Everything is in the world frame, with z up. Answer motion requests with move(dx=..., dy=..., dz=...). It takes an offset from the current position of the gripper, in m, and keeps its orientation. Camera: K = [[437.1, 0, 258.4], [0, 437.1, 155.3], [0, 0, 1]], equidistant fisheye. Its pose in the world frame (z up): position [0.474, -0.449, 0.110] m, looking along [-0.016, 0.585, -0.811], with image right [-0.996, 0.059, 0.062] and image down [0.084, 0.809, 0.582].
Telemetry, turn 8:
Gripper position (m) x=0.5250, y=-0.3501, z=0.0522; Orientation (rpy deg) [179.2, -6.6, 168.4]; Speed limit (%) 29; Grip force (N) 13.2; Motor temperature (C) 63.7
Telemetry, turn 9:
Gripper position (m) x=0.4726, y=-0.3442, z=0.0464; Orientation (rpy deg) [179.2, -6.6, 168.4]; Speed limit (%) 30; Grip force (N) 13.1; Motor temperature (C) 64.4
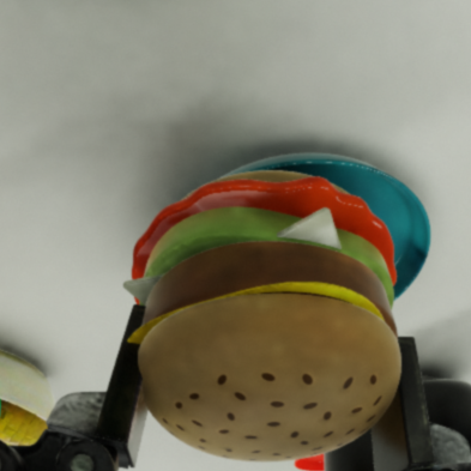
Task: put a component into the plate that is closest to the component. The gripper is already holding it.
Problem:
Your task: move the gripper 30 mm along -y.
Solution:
move(dx=0.0000, dy=-0.0300, dz=0.0000)
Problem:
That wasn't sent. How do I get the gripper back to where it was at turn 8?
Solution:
move(dx=0.0524, dy=-0.0059, dz=0.0058)
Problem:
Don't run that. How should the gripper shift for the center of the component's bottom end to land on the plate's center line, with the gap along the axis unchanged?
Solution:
move(dx=-0.0112, dy=0.0181, dz=0.0000)
